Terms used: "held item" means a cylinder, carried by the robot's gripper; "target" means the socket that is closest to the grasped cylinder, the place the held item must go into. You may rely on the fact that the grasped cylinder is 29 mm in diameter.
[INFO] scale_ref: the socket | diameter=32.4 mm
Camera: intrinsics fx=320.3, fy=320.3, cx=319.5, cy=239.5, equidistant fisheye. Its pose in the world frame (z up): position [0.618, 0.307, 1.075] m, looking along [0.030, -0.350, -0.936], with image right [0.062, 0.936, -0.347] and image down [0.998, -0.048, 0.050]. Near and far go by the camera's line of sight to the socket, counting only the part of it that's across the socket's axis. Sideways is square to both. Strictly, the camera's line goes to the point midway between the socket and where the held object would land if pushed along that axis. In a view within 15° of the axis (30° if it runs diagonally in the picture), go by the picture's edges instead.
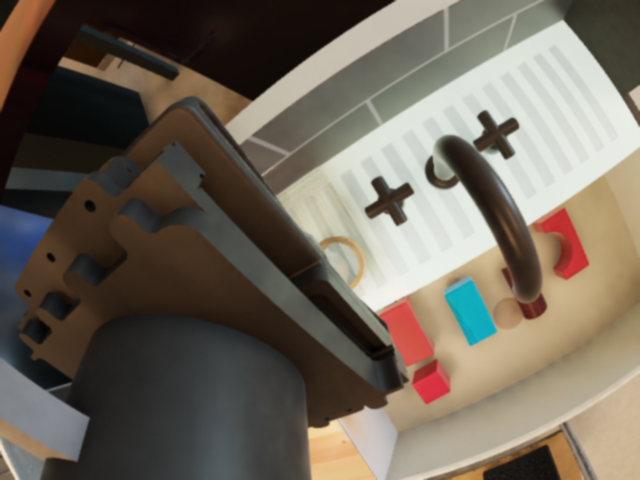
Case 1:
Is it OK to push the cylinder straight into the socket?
Not yet. Tilt the cylinder's back end 9 degrees down in the image and 4 degrees away from the camera, pivoting on its leading end. Move the cylinder 2 mm up in the image and 6 mm toward the camera. Then guide it straight in.

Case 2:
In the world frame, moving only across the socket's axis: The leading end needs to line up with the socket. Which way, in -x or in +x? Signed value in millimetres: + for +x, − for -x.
-4

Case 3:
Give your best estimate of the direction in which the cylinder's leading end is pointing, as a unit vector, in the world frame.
[0.16, -0.01, -0.99]

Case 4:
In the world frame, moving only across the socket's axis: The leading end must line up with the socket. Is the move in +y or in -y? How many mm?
+y, 4 mm

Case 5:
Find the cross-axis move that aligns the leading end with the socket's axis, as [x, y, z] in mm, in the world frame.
[-4.3, 4.3, 0.0]
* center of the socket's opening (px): (335, 265)
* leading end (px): (328, 272)
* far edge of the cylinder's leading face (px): (310, 280)
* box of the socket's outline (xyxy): [314, 242, 358, 288]
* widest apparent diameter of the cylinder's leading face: 41 px
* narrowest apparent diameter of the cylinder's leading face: 39 px
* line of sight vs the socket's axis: 19 degrees
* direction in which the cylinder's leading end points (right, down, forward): [0.35, 0.11, 0.93]
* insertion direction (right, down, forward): [0.35, -0.05, 0.94]
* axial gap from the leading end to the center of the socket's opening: 4 mm
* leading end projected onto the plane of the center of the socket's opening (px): (330, 271)
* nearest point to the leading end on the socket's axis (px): (334, 266)
